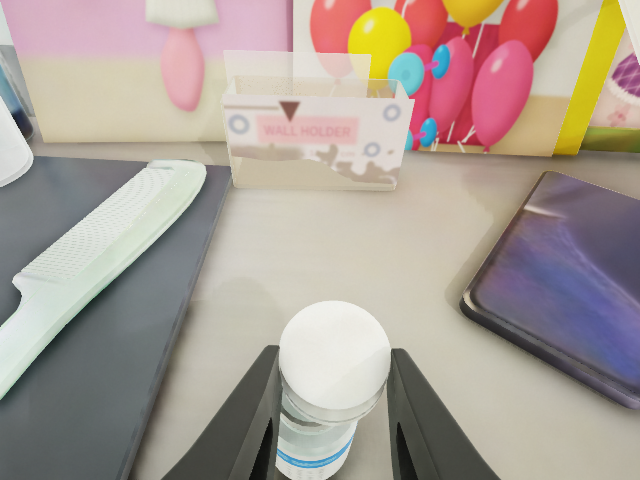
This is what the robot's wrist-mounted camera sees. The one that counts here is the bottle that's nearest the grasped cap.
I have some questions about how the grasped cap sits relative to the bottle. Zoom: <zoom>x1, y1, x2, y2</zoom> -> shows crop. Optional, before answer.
<zoom>240, 270, 420, 450</zoom>
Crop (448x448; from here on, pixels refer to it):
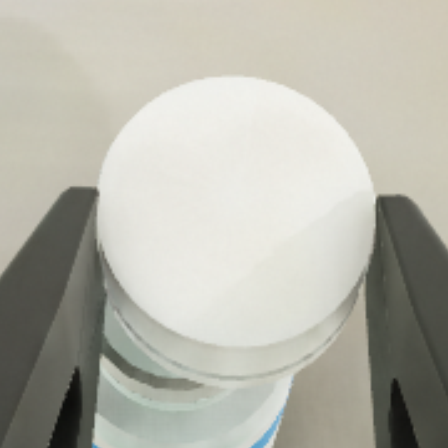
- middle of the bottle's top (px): [178, 288]
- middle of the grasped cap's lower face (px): [230, 243]
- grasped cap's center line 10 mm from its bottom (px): [234, 205]
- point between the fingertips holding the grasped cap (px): [236, 232]
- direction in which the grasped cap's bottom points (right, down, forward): [-0.01, 0.64, 0.77]
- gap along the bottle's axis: 8 mm
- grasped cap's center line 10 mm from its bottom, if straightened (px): [236, 193]
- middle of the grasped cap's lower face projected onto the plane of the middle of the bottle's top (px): [226, 277]

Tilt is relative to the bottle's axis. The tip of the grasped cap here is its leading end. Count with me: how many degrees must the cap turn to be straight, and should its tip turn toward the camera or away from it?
7 degrees, toward the camera.

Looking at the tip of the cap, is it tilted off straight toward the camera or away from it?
Away

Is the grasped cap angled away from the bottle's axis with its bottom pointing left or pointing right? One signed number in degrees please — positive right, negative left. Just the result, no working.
1

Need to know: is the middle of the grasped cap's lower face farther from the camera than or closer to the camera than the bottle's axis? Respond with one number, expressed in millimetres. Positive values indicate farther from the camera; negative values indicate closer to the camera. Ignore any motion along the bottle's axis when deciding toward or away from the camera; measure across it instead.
2

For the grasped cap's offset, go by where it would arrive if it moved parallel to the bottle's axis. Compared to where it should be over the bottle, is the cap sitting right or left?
right

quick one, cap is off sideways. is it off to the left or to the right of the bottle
to the right
